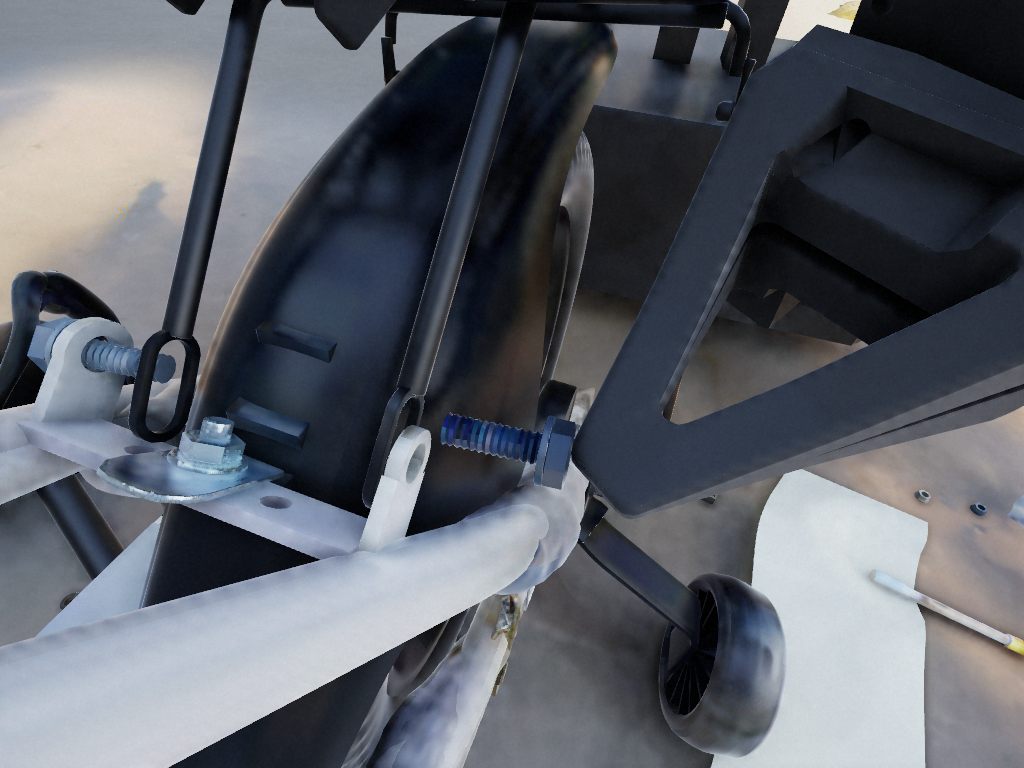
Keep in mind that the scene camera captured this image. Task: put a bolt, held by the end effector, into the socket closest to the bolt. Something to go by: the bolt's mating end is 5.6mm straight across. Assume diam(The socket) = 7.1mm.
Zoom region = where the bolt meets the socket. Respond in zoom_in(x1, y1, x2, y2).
zoom_in(350, 300, 590, 540)
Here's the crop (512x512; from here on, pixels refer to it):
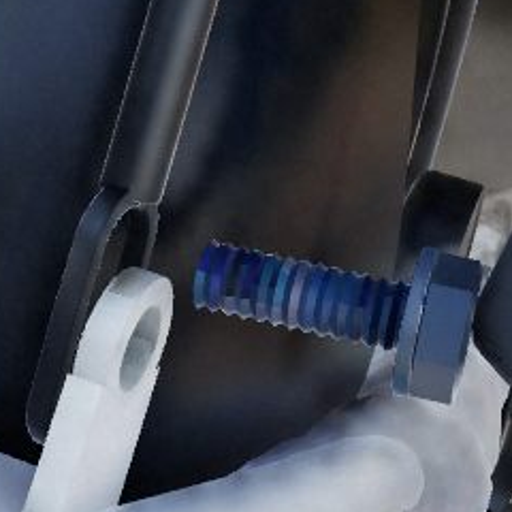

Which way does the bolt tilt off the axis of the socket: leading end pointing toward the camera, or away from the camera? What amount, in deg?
1 deg toward

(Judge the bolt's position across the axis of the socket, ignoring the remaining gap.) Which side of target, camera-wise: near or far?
Far.

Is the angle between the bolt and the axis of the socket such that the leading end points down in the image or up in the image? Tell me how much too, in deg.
4 deg down

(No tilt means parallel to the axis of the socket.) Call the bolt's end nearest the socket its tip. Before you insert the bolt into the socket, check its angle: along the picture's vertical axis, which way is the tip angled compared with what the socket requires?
Down

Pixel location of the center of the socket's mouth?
(141, 348)

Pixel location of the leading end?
(205, 273)

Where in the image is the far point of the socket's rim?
(154, 350)

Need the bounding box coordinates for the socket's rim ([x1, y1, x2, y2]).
[119, 305, 160, 392]

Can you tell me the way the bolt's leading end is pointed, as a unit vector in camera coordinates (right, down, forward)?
[-0.97, -0.20, 0.16]

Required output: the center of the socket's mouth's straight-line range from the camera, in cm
8.7 cm

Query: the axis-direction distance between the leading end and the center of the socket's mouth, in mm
2.7

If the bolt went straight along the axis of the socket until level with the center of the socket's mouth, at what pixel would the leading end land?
(175, 264)

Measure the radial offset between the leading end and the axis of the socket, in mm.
7.4
